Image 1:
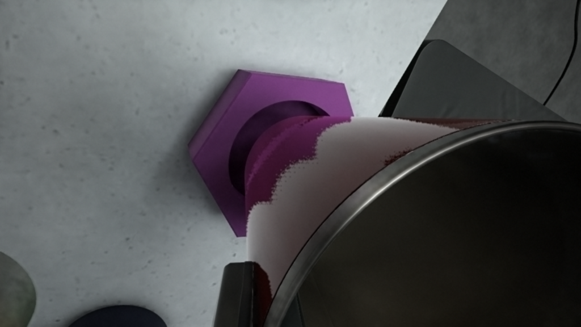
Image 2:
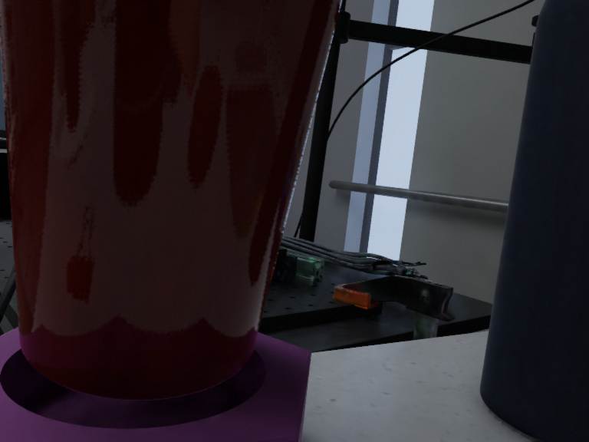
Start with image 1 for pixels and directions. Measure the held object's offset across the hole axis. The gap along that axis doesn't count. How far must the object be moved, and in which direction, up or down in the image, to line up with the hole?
6.0 mm up
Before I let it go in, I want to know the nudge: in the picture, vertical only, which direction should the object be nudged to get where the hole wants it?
Up
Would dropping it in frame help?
No
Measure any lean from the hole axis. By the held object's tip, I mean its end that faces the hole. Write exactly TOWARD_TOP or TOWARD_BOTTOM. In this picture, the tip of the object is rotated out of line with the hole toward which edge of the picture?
TOWARD_BOTTOM
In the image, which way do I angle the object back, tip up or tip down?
Tip up
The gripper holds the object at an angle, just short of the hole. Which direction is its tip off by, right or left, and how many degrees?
Right, 8 degrees
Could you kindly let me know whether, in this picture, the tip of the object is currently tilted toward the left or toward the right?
The tip is tilted toward the right.
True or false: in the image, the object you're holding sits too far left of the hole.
False
